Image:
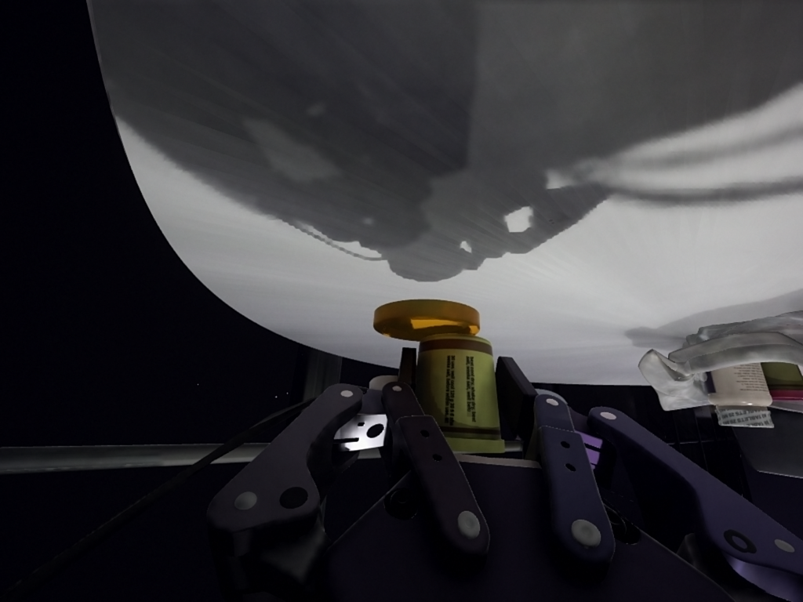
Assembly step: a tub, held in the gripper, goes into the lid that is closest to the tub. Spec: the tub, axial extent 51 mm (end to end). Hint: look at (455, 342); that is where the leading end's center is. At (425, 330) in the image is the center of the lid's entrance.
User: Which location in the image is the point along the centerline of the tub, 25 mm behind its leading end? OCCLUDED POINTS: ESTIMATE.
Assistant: (454, 391)
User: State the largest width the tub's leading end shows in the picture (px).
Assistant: 72
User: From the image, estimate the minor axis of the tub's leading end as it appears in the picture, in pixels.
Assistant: 18
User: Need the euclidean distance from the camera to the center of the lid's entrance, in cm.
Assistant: 15.6 cm
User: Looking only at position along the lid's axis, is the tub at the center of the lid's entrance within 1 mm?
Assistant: yes
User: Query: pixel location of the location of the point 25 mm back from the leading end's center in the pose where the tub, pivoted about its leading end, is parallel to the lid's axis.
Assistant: (455, 391)
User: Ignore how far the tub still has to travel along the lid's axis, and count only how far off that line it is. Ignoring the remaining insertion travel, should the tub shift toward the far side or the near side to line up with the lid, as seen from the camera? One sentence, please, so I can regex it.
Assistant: It should shift toward the near side.
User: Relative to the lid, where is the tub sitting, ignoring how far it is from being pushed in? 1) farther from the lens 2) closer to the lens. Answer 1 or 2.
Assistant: 1
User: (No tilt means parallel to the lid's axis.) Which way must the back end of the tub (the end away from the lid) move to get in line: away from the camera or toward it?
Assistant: Away from the camera
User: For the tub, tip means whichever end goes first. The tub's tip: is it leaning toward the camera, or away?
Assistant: away
